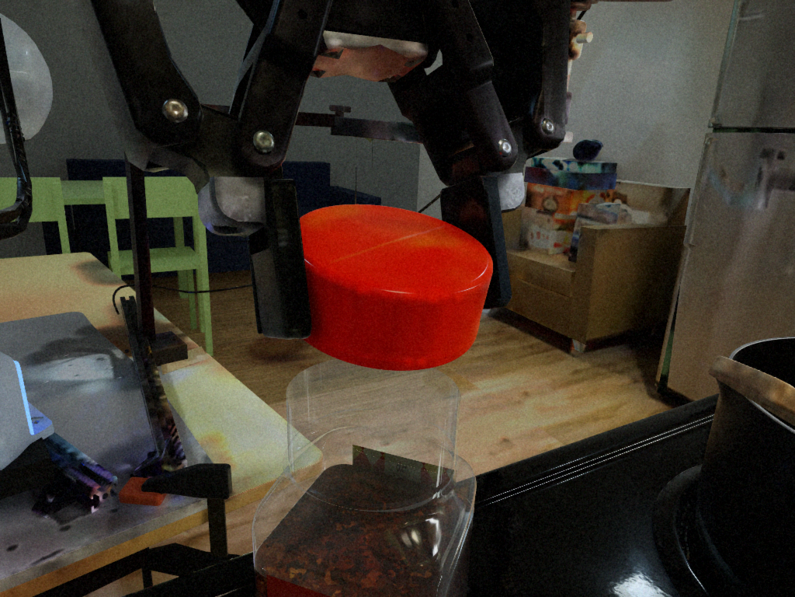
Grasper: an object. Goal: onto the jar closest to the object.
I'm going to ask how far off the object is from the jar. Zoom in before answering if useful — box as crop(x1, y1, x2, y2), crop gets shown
crop(250, 230, 540, 520)
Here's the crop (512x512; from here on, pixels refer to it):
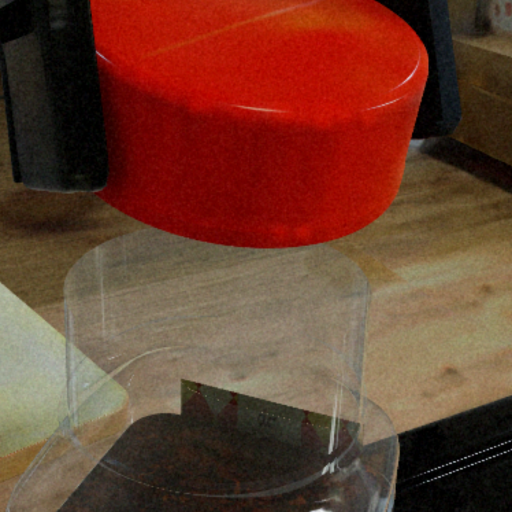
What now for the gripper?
Tilt the object's top 7° to the left and 13° away from the viewer, pivoting on its bottom. Move the object 0.0012 m to the left and 0.0047 m toward the viewer. Then guide it straight on.
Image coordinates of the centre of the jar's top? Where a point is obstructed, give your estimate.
x=220, y=281
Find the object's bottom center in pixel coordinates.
x=232, y=144
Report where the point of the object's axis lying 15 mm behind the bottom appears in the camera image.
x=247, y=62
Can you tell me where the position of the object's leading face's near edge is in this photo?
x=224, y=253
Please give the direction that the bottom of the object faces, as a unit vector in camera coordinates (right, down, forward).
[-0.16, 0.85, 0.50]
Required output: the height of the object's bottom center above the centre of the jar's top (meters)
0.0220
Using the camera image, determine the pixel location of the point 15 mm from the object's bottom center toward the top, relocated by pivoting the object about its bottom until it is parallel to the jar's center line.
x=236, y=54
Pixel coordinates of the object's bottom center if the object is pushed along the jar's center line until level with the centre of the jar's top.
x=228, y=268
